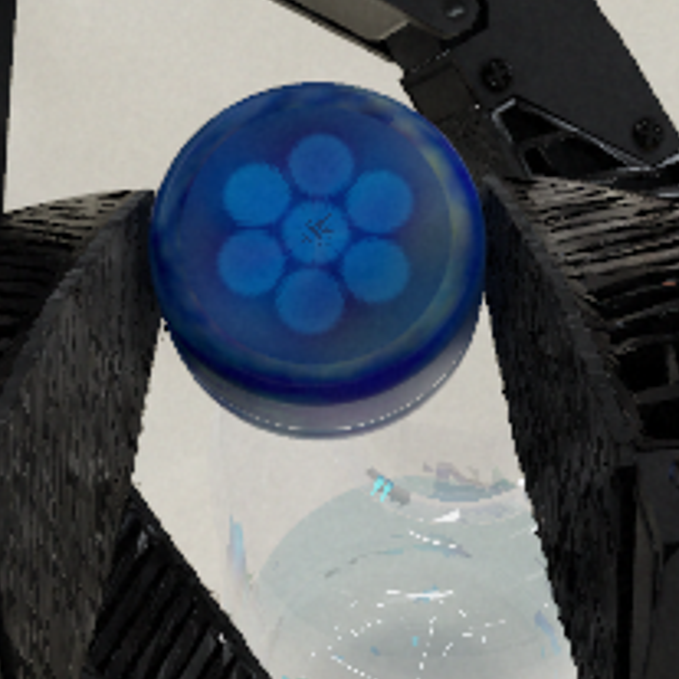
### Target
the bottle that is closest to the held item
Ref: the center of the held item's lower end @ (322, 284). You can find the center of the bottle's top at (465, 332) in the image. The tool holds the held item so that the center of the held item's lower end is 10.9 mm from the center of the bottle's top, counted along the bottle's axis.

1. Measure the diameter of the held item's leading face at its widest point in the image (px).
319 px
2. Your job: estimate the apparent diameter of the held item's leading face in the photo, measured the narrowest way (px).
304 px
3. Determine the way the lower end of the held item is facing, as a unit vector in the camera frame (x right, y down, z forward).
[-0.07, 0.38, 0.92]
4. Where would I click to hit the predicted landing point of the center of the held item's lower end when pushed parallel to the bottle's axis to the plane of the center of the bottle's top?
(324, 330)
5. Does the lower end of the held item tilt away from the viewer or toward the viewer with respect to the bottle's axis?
away
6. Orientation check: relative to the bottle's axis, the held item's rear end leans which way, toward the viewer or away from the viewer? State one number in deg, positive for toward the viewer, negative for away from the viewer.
9
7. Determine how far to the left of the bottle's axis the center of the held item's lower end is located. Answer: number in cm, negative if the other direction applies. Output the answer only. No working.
1.45
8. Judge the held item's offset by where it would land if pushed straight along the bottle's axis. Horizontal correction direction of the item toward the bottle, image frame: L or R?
R
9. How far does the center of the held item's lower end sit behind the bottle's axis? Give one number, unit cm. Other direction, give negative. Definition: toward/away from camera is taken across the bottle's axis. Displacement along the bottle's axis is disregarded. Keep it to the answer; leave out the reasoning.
-0.05
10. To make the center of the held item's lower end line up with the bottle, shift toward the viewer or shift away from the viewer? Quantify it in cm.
away, 0.05 cm
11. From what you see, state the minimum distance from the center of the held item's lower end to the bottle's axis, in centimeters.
1.45 cm
